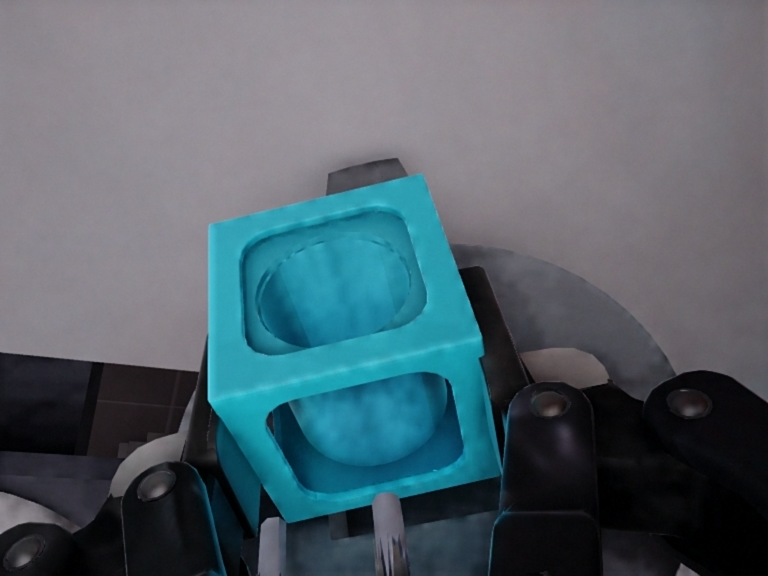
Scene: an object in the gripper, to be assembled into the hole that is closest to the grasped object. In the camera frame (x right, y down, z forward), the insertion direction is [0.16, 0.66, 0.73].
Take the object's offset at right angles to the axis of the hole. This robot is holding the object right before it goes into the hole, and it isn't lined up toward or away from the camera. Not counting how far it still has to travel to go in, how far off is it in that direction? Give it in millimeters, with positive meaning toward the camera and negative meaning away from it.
-2.8 mm
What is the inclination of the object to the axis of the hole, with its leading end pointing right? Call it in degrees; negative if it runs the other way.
1
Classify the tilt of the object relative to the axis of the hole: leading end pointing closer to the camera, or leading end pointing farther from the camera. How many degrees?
closer, 1 deg
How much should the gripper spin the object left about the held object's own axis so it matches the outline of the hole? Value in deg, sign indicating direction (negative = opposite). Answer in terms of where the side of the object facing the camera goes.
1
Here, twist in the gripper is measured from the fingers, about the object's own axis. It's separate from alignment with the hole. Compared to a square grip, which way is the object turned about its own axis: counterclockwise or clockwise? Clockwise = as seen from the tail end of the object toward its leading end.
counterclockwise
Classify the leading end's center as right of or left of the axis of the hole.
left
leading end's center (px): [375, 410]
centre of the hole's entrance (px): [420, 424]
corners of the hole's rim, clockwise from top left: [312, 364], [492, 323], [552, 499], [331, 547]
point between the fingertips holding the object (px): [354, 329]
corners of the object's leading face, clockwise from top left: [272, 357], [447, 311], [501, 476], [287, 531]
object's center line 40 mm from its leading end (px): [333, 290]
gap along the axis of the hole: 6.1 mm
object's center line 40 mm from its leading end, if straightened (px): [339, 293]
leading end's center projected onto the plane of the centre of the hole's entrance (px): [380, 425]
